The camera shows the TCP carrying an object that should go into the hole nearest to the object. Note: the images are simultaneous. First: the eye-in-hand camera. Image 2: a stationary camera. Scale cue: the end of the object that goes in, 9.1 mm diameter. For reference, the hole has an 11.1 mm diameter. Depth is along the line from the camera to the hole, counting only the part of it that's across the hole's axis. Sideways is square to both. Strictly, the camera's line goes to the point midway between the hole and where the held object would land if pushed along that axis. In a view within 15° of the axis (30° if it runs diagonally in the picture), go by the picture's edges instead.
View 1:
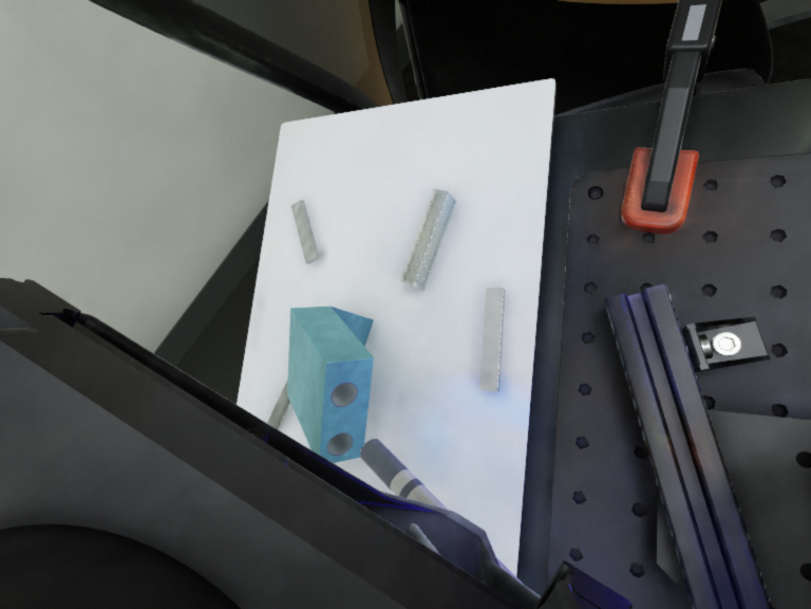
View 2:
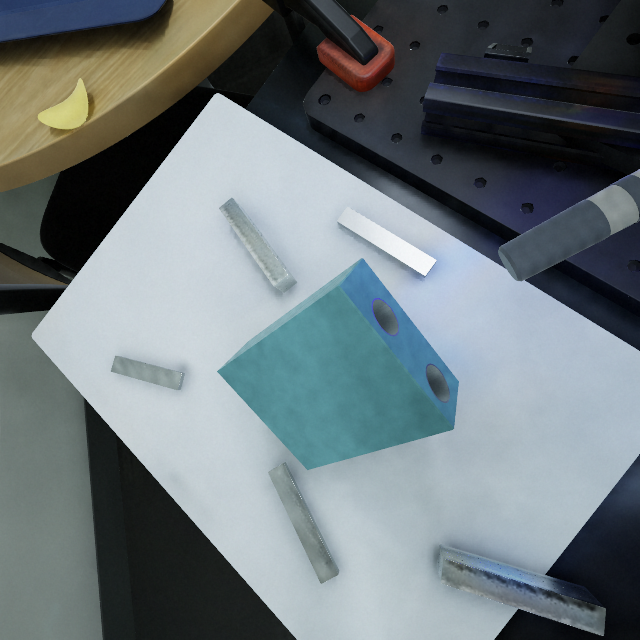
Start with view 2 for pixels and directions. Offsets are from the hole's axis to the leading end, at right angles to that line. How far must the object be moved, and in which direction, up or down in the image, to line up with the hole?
3 mm up
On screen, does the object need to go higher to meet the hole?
Yes
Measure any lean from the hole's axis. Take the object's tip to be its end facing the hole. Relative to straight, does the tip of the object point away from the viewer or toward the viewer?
toward
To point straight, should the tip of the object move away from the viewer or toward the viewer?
away
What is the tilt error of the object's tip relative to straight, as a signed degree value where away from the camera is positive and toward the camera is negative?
-16.2°
